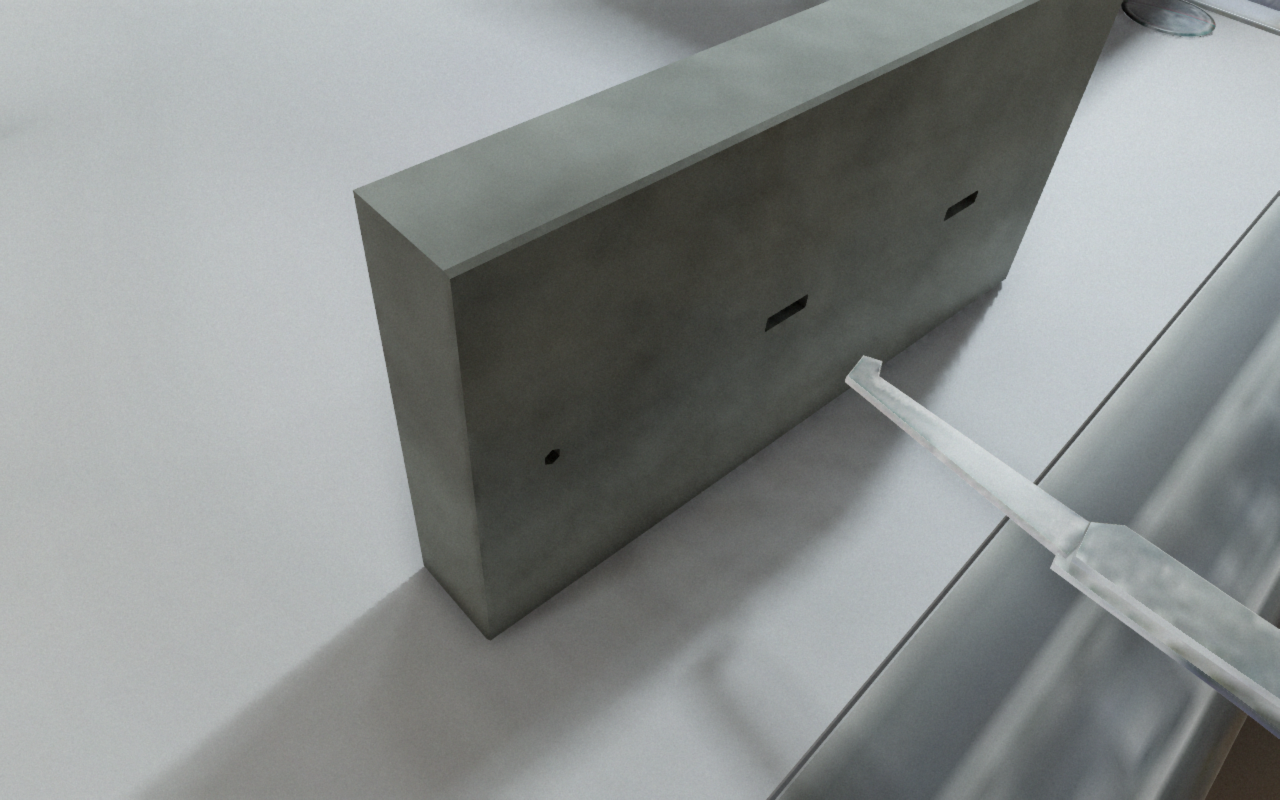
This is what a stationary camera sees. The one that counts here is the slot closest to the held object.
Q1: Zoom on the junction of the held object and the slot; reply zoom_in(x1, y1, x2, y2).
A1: zoom_in(680, 160, 1030, 510)
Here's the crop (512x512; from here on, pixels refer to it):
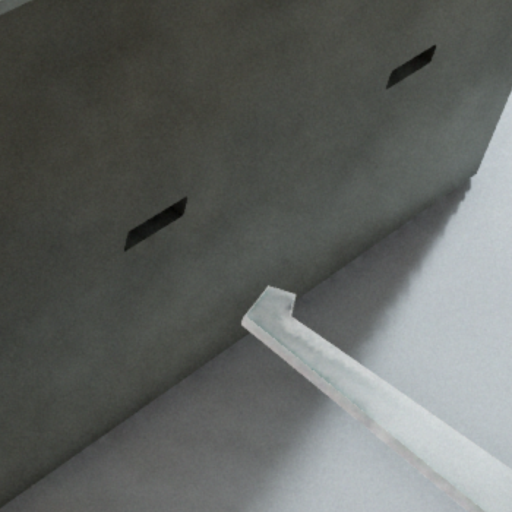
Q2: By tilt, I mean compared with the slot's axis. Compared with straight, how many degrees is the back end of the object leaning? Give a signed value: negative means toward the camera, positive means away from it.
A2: -3.2°
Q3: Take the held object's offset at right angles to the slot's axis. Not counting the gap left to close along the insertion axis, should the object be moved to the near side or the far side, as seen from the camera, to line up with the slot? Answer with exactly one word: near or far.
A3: near
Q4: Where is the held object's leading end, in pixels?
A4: [251, 299]
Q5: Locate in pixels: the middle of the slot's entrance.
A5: [156, 223]
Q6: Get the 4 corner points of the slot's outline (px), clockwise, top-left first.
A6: [127, 232], [188, 195], [183, 215], [123, 252]
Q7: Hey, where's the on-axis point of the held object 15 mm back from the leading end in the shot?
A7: [383, 392]
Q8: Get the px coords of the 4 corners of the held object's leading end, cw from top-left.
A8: [231, 307], [273, 281], [270, 291], [228, 316]
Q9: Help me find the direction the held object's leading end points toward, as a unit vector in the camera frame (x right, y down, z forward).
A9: [-0.64, -0.55, 0.53]
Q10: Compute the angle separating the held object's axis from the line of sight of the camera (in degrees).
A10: 66.1
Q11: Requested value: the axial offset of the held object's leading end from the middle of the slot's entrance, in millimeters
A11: 10.8
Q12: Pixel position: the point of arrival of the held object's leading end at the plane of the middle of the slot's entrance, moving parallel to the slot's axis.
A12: [164, 236]
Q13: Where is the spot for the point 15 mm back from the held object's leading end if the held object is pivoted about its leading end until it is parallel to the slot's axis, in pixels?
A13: [385, 394]
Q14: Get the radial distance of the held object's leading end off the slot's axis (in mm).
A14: 3.1
